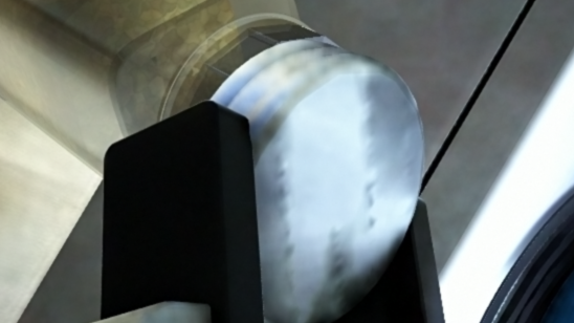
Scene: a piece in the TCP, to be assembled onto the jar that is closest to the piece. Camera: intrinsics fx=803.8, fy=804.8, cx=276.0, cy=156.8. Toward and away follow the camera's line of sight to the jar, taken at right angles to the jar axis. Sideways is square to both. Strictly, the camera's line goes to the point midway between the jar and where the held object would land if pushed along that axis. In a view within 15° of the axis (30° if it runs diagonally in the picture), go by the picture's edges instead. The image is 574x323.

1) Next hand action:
Tilt the piece's back end 5° toward the bottom of the picture, pivoting on its leading end. Move the piece 5.6 mm toward the top of the picture and 8.8 mm away from the viewer. Then push it straight on.

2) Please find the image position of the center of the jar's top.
[289, 142]

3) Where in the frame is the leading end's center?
[284, 179]

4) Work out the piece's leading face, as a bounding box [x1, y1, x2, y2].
[171, 39, 376, 310]

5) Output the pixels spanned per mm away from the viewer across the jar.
3.8

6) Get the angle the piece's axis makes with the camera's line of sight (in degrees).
49°

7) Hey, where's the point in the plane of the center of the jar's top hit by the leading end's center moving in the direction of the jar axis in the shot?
[242, 153]
